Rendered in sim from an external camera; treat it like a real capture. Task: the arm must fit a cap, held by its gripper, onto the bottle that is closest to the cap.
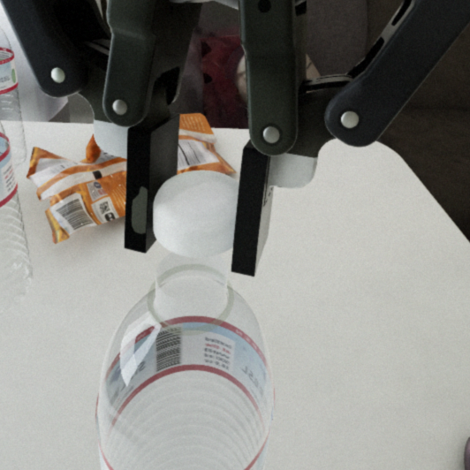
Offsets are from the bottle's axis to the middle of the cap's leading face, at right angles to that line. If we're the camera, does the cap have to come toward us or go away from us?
toward us
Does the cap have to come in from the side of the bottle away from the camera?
Yes
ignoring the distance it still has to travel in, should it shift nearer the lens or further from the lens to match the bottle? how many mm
nearer the lens, 4.0 mm
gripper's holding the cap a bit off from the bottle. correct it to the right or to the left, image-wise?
to the left
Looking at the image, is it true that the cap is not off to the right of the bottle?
No
